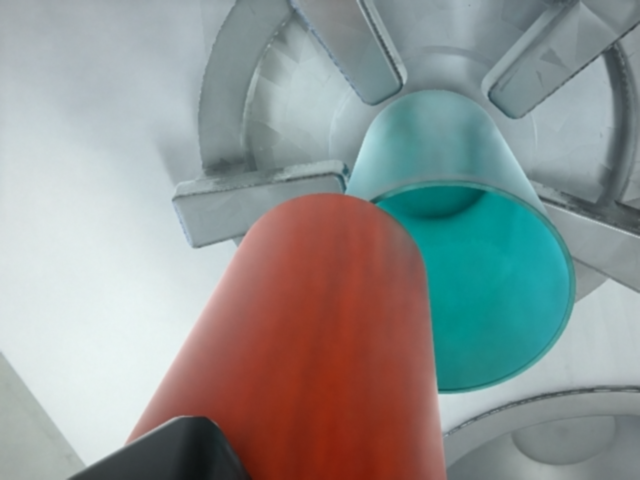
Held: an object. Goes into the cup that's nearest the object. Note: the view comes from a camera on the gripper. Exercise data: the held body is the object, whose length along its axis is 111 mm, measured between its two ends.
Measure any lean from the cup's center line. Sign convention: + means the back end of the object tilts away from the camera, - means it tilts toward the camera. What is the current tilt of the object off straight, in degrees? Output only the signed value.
-8.3
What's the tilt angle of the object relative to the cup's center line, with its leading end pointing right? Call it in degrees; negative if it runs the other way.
-0.8
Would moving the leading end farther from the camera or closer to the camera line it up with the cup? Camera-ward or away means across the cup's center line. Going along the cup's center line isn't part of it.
farther
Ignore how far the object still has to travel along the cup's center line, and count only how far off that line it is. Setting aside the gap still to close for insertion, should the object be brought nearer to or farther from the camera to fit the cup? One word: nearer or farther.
farther
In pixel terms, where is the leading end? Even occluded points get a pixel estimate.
[329, 285]
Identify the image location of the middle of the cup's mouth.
[442, 297]
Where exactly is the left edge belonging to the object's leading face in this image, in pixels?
[232, 281]
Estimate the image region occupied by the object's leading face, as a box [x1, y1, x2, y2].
[233, 192, 427, 369]
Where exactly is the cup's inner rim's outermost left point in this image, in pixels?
[320, 290]
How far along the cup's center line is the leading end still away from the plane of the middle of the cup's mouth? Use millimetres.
6 mm
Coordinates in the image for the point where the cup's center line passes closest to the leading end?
[443, 317]
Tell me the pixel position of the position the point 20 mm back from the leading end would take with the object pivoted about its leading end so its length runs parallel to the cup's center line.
[315, 359]
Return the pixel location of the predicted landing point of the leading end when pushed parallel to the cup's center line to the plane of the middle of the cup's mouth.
[332, 266]
